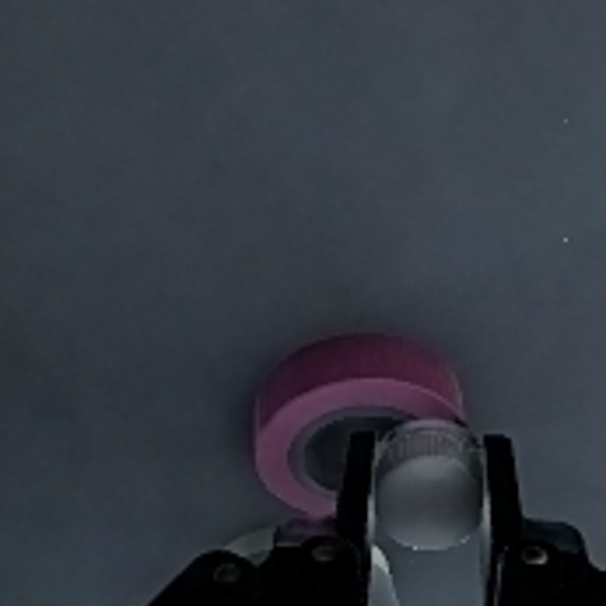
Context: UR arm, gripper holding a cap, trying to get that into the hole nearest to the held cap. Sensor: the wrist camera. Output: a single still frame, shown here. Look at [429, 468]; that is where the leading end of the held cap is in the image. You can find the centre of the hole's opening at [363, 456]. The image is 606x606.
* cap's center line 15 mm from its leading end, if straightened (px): [437, 518]
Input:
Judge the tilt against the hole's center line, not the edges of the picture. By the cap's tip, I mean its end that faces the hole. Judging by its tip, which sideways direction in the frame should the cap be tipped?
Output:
Left
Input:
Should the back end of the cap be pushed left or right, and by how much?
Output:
Right, 5°
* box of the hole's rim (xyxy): [301, 415, 423, 494]
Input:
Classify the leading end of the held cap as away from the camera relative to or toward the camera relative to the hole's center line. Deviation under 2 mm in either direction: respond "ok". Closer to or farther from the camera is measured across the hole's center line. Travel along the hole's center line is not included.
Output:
ok
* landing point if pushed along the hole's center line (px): [426, 451]
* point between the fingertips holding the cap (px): [430, 467]
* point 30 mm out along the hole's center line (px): [373, 560]
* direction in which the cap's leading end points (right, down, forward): [-0.01, -0.54, 0.84]
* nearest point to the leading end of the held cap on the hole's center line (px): [364, 473]
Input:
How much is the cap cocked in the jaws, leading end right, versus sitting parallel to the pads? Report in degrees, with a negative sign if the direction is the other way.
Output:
0
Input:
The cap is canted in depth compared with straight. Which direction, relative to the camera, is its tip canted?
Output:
Away from the camera
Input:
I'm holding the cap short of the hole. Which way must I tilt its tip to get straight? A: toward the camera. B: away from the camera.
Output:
A
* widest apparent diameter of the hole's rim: 122 px
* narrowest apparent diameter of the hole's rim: 78 px
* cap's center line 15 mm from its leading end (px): [429, 503]
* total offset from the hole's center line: 15.5 mm
